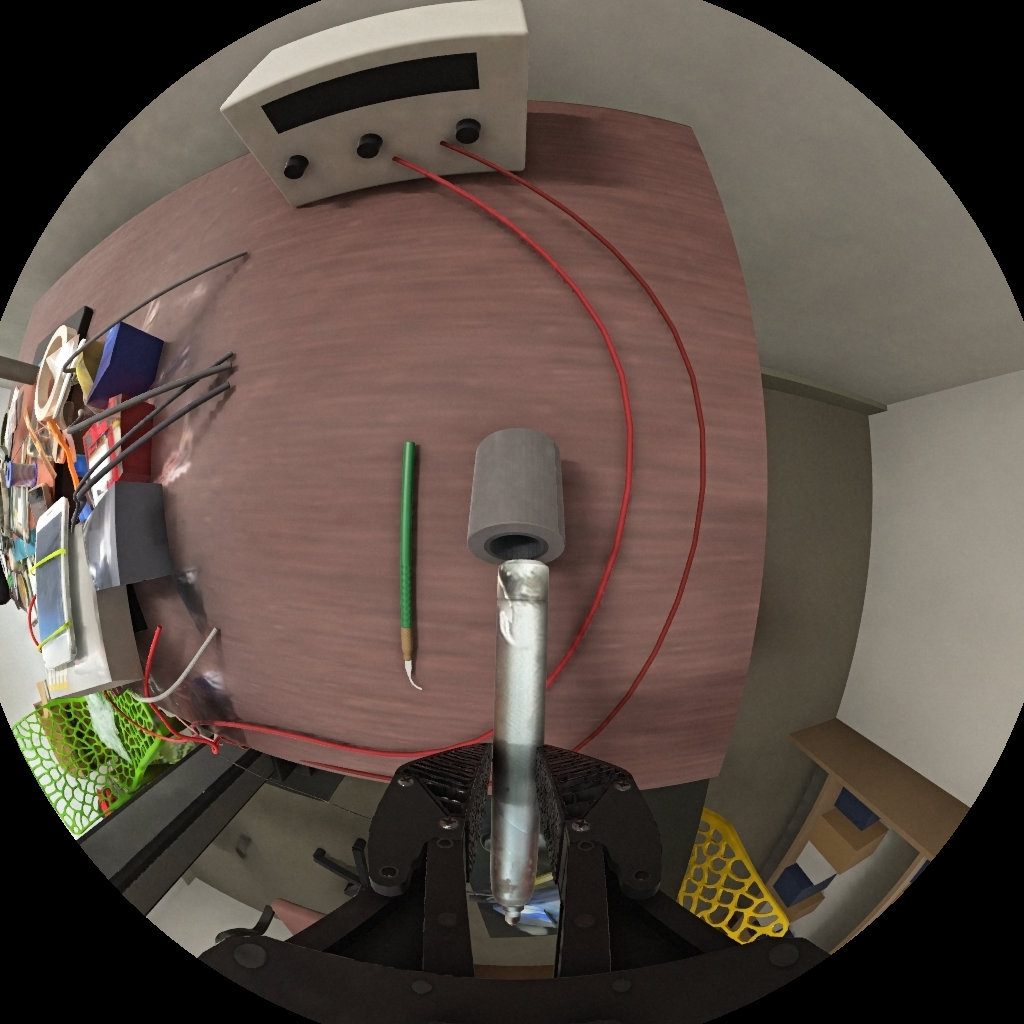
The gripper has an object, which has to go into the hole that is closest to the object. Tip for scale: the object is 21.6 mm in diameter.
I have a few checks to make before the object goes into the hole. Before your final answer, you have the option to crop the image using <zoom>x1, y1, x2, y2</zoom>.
<zoom>410, 500, 650, 740</zoom>
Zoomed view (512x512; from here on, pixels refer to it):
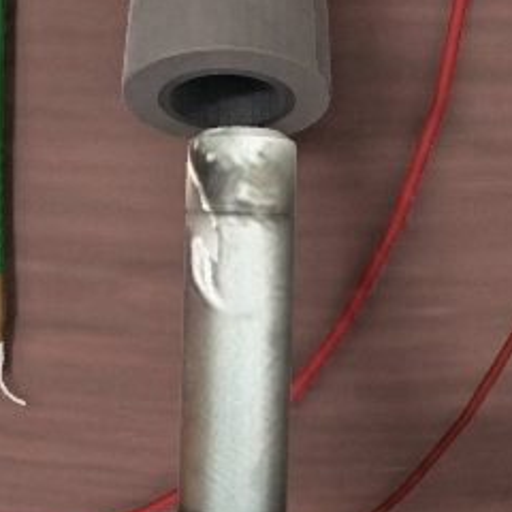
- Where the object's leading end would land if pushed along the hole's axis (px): (242, 113)
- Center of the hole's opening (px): (226, 101)
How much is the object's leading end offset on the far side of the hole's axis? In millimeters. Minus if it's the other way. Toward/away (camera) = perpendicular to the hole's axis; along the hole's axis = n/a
5
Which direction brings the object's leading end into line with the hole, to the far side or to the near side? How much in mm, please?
5 mm to the near side
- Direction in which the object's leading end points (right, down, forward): [0.03, -0.96, 0.27]
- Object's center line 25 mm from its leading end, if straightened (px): (240, 252)
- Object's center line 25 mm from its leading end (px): (239, 257)
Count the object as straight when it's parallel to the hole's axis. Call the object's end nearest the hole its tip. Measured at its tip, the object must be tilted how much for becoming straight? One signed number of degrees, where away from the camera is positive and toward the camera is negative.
+17°
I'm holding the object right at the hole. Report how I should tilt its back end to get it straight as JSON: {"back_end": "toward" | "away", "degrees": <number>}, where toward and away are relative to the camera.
{"back_end": "toward", "degrees": 17}
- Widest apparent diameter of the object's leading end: 97 px
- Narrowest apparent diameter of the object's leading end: 13 px
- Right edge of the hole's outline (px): (284, 102)
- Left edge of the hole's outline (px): (168, 100)
